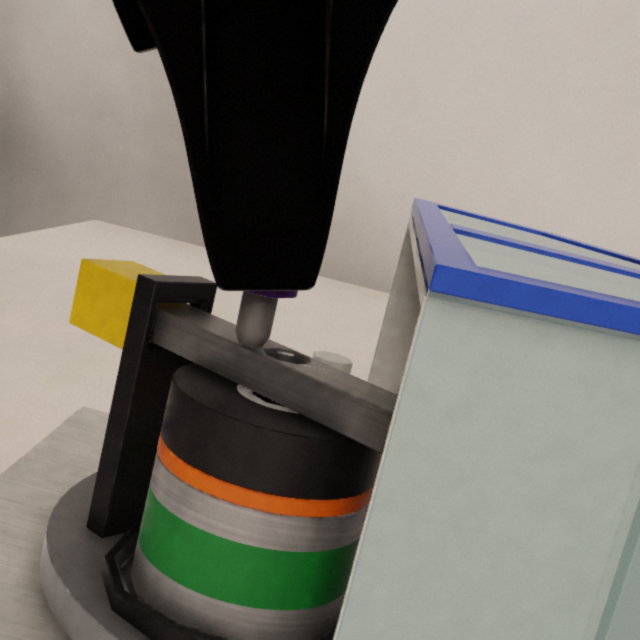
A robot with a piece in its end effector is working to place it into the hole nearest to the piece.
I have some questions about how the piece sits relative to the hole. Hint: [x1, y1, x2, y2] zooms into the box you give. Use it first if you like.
[150, 230, 360, 440]
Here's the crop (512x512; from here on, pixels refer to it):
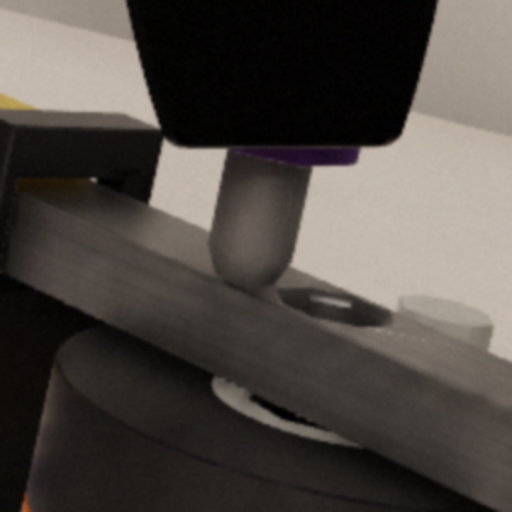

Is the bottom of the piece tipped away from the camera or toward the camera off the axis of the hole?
Away
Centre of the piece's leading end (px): (245, 278)
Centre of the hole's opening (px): (335, 307)
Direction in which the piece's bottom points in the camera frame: [-0.22, 0.94, 0.28]

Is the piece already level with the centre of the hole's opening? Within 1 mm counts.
Yes
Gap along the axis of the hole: 1 mm
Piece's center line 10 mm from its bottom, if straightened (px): (268, 176)
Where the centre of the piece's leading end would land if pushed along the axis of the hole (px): (243, 286)
